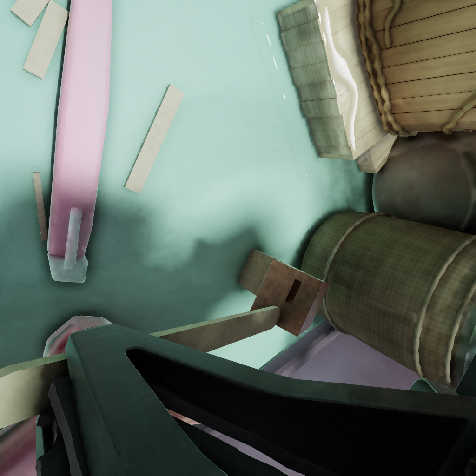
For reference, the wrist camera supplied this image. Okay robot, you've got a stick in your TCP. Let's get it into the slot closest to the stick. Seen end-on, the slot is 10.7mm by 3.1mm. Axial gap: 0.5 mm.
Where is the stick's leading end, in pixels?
(277, 315)
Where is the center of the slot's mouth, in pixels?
(293, 291)
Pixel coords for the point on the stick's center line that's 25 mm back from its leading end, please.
(250, 323)
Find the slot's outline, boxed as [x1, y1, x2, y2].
[285, 278, 301, 304]
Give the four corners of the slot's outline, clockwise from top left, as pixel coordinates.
(295, 278), (301, 281), (291, 304), (285, 301)
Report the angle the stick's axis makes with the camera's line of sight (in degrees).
24
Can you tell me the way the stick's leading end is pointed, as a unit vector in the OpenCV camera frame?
[0.50, 0.09, 0.86]
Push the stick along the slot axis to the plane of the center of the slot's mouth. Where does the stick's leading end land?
(277, 315)
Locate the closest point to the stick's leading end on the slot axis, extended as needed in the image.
(293, 291)
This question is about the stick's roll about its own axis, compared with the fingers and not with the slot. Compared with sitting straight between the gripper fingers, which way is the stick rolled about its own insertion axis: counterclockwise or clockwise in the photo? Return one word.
counterclockwise
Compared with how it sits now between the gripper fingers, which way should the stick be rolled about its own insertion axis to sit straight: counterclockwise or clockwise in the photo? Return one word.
clockwise
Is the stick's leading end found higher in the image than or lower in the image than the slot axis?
Lower
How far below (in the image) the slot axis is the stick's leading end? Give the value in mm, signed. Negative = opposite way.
10.4
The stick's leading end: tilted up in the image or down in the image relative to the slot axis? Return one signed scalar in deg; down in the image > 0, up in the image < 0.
-3
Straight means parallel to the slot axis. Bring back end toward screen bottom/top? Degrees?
Toward screen top, 3°
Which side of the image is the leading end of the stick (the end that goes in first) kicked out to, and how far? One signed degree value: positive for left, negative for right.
-11°
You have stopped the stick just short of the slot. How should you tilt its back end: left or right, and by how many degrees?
Right, 11°
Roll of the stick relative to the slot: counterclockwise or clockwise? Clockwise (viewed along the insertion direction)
Counterclockwise
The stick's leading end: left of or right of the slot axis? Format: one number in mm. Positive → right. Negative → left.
-7.2
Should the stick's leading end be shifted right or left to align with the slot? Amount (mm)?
7.2 mm right
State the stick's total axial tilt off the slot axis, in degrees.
11
